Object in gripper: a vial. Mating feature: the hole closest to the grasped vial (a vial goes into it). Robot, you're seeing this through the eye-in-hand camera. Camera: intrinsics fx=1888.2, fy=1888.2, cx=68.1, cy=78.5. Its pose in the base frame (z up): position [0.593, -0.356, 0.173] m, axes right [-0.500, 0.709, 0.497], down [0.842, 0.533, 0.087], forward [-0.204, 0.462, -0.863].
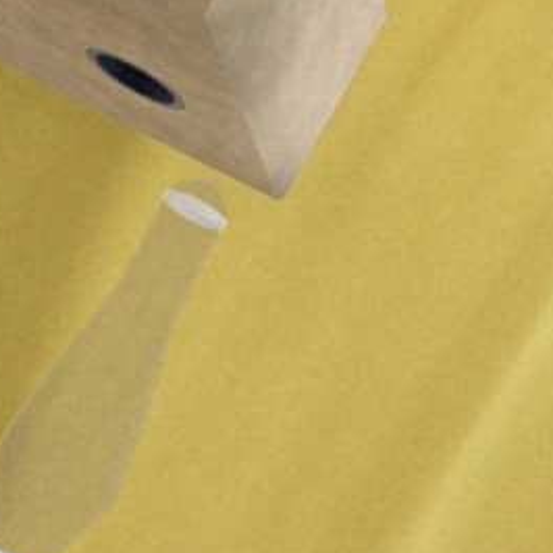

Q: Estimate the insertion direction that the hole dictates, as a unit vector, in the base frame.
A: [-1.00, 0.00, 0.00]
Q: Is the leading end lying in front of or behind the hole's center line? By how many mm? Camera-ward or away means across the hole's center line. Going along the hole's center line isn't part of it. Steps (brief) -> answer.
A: Leading end at [213, 175], hole at [135, 79]
Gap along the axis ≈ 4.2 mm
Pushed straight in, it lands at [239, 127]
Its miss has a component of 10.2 px toward the viewer
Scale that way ≈ 2.93 px/mm
Offset = 10.2 / 2.93 = 3.5 mm
Answer: 3.5 mm in front
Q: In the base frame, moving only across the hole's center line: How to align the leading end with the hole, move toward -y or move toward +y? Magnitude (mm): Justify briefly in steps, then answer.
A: Move to the right ≈ -8.8 mm, along [0.00, 0.85, 0.53]
Move away from the viewer ≈ 3.5 mm, along [0.00, 0.53, -0.85]
y: -8.8 × 0.85 + 3.5 × 0.53 = -5.6 mm
Answer: 5.6 mm -y
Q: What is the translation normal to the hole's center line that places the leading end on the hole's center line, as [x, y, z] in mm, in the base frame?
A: [0.0, -5.6, -7.6]
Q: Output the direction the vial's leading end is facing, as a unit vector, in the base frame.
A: [-1.00, -0.03, -0.01]
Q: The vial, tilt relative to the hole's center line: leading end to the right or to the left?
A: Left
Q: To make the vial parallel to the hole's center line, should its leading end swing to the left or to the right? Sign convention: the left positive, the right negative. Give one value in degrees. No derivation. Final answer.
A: -2
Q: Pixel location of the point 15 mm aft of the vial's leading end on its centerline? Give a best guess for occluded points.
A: [119, 352]
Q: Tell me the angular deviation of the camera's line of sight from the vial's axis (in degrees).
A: 79
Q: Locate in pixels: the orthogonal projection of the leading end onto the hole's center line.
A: [108, 124]
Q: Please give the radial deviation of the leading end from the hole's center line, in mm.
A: 9.4
